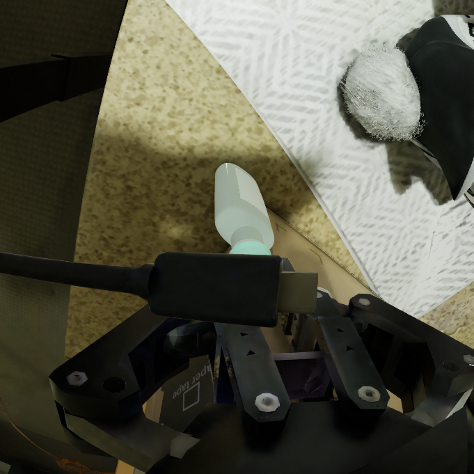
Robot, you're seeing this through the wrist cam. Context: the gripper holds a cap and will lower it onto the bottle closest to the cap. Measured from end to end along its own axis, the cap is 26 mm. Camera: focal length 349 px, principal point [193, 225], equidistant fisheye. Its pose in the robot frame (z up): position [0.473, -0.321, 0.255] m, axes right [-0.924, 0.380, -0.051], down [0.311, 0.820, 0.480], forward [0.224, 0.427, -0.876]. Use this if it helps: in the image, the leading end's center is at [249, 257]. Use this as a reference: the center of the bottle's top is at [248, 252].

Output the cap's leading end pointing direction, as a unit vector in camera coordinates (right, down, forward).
[0.01, -0.61, 0.80]
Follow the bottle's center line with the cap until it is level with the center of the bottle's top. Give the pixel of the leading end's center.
[248, 253]
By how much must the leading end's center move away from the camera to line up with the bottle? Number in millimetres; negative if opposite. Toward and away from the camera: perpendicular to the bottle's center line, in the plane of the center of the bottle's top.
-0.2
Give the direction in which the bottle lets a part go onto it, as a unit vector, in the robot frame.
[0.00, 0.00, -1.00]
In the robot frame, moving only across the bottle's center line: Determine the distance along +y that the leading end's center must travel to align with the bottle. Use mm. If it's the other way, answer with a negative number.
-0.2
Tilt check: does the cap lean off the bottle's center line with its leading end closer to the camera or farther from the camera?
closer
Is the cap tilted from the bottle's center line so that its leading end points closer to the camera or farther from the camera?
closer
